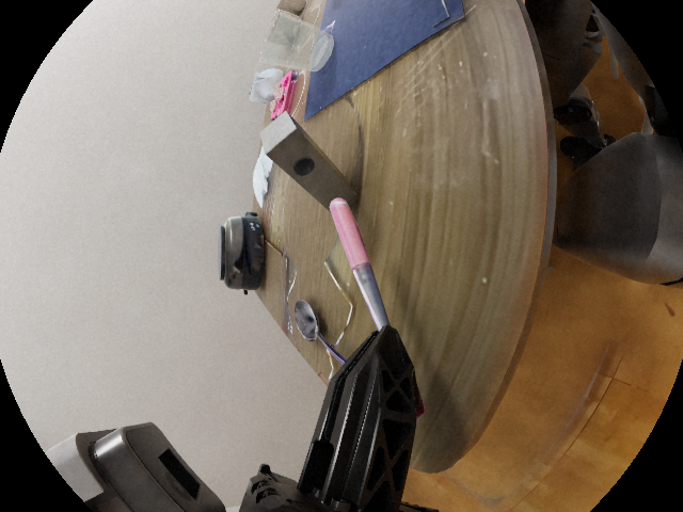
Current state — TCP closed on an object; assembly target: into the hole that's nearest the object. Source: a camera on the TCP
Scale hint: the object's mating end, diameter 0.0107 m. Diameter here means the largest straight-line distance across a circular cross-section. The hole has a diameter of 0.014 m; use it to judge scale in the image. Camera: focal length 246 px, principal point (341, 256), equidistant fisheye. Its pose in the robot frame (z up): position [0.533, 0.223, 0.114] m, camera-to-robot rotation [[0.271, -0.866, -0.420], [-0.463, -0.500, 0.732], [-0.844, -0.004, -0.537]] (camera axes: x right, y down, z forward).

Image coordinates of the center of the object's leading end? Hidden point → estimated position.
(336, 200)
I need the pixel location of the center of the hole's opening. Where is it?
(304, 166)
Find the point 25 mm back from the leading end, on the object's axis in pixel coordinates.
(349, 236)
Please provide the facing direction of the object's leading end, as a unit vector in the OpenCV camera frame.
[-0.29, -0.85, 0.43]
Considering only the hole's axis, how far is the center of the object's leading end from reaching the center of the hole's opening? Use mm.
33 mm
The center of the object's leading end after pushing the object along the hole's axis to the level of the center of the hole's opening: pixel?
(319, 170)
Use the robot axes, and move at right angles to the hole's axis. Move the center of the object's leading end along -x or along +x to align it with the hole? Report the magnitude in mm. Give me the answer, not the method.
+x, 1 mm
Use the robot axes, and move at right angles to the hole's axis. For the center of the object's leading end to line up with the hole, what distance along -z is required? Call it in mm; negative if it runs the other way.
-12
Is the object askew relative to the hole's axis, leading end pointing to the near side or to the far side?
Near side
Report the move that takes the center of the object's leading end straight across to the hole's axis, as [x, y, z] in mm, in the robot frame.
[0.9, -0.3, 11.8]
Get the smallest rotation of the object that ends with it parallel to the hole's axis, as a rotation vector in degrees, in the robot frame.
[-1, 0, 9]
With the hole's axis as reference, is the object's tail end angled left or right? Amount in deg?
Left, 6°
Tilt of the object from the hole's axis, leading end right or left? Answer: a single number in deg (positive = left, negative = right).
-6
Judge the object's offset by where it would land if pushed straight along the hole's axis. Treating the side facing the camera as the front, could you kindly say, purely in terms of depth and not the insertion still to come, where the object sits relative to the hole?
Behind it
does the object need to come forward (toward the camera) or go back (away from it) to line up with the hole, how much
forward, 9 mm
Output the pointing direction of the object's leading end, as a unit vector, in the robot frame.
[0.48, 0.88, 0.02]
